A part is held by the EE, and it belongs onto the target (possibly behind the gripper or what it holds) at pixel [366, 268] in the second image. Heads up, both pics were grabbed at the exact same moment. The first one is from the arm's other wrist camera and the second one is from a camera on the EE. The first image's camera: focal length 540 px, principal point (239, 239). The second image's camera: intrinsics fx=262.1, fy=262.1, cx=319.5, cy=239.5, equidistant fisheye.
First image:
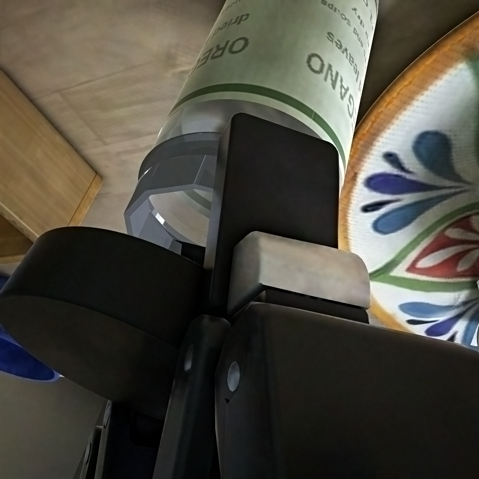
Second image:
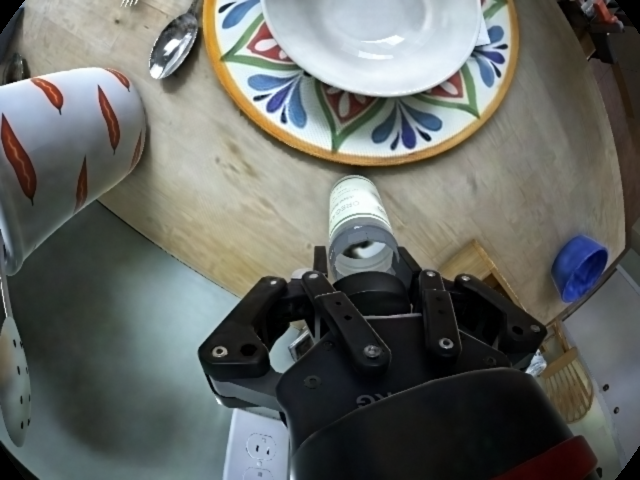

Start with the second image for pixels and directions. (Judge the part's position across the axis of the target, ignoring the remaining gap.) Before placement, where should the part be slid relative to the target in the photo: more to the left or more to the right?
It should be slid more to the right.
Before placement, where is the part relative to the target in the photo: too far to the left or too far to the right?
It's too far to the left.
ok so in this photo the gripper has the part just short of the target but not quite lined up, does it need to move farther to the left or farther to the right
farther to the right
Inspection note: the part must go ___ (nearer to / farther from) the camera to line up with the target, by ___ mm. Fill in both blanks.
Nearer to, 8.7 mm
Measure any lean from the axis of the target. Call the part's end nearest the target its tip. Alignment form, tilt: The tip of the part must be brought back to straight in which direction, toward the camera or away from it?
The tip must be brought back 5° away from the camera.
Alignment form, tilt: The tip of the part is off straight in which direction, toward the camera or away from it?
The tip is off straight by 5° toward the camera.
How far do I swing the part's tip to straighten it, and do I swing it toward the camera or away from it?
5°, away from the camera
